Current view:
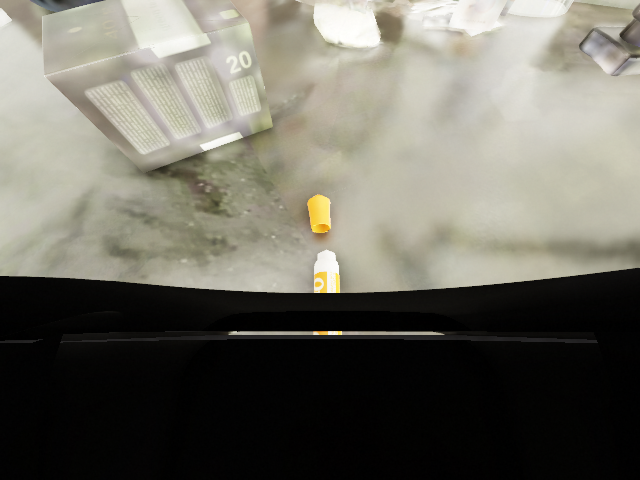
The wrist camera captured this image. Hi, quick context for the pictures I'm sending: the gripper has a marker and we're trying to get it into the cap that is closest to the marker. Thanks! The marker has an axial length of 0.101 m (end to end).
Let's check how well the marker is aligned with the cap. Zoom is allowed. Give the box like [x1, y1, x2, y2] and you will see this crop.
[260, 170, 380, 290]
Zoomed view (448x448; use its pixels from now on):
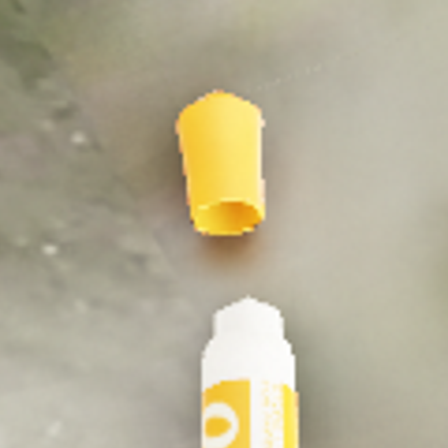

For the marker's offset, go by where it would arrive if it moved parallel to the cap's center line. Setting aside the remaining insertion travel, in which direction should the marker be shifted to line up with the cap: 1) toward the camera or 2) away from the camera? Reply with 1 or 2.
2
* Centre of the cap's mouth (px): (227, 217)
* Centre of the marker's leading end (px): (247, 298)
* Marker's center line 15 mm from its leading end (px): (248, 371)
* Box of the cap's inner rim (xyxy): [194, 201, 260, 233]
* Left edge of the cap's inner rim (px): (194, 220)
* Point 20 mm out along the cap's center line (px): (235, 307)
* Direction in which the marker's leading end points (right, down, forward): [0.00, -0.86, 0.50]
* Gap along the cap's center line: 0.0196 m
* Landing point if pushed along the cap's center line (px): (239, 209)
